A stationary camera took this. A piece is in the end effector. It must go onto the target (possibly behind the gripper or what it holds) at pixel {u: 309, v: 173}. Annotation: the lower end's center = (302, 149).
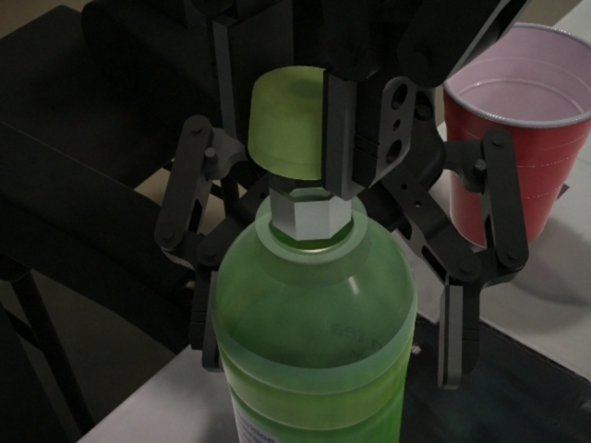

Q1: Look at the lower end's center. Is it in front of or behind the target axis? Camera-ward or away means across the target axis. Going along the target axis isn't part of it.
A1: behind
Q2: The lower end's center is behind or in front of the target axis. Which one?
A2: behind
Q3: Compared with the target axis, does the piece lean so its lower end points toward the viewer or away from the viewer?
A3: toward
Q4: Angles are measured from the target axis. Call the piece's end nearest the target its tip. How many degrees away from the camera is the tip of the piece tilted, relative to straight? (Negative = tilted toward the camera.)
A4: -9°
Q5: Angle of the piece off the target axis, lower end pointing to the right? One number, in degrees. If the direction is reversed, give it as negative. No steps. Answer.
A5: -7
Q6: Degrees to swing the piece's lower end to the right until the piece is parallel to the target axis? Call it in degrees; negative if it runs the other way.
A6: 7
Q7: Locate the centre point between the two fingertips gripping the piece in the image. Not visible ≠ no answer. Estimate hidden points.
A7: (306, 132)
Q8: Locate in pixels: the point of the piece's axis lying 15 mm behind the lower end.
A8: (307, 99)
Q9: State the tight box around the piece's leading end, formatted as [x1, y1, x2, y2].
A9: [248, 121, 356, 179]
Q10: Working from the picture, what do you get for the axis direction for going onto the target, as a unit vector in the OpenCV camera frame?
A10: [0.04, 0.70, 0.72]
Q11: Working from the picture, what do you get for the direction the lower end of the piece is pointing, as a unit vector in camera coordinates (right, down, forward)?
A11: [-0.09, 0.80, 0.60]
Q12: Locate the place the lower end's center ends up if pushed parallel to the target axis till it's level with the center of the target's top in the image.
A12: (303, 169)
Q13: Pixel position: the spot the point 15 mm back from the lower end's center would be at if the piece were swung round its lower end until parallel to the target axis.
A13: (300, 104)
